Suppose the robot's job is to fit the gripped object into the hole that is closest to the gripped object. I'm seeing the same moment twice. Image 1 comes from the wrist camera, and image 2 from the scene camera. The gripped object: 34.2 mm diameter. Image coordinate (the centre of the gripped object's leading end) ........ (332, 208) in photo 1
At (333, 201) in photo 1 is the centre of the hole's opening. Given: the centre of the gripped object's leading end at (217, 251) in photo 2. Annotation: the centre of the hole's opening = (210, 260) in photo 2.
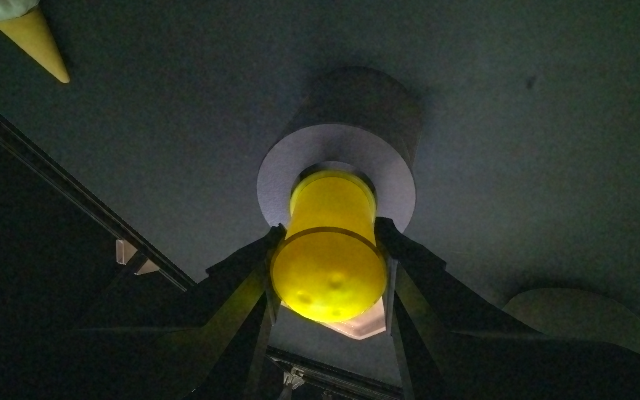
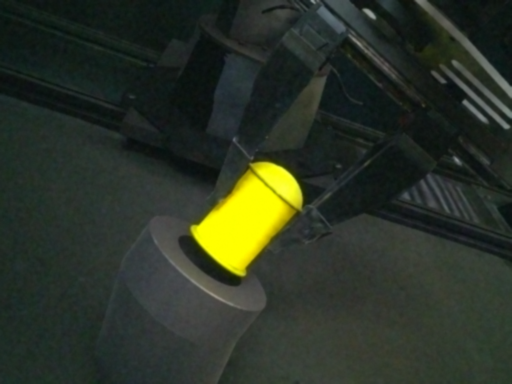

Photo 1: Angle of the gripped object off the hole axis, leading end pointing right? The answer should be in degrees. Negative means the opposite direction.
-4
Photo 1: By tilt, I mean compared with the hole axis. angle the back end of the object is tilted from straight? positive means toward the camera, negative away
+6°
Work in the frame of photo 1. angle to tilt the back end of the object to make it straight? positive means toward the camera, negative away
-6°
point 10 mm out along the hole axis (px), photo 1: (330, 214)
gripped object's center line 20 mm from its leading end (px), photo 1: (330, 236)
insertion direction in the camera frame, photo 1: [0.14, -0.53, 0.83]
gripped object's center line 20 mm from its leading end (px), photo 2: (245, 220)
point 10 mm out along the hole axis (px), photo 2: (222, 243)
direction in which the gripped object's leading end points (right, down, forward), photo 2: [-0.67, 0.74, 0.09]
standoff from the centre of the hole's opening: 5.5 mm
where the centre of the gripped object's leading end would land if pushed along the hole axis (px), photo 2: (210, 260)
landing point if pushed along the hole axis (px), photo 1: (333, 201)
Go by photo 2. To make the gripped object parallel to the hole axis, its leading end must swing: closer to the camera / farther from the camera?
farther
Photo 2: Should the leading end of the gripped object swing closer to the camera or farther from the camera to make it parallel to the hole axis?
farther
